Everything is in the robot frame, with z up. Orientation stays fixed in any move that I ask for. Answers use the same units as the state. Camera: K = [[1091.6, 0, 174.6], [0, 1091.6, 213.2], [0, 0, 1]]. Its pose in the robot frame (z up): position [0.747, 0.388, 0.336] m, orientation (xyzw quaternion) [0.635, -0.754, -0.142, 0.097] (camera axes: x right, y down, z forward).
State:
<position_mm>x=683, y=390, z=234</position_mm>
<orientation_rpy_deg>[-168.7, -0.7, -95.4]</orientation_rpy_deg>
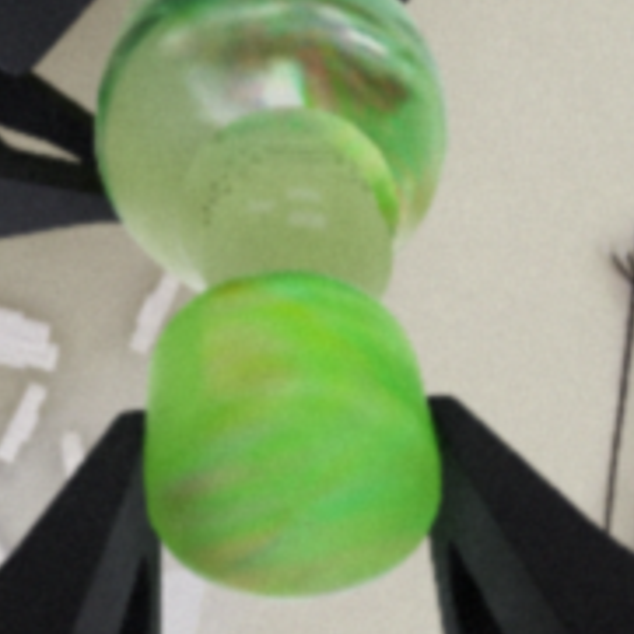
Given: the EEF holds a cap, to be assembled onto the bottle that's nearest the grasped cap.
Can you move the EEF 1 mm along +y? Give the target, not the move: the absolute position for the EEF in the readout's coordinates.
x=683, y=391, z=234
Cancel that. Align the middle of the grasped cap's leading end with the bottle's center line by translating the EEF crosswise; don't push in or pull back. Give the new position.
x=689, y=386, z=234
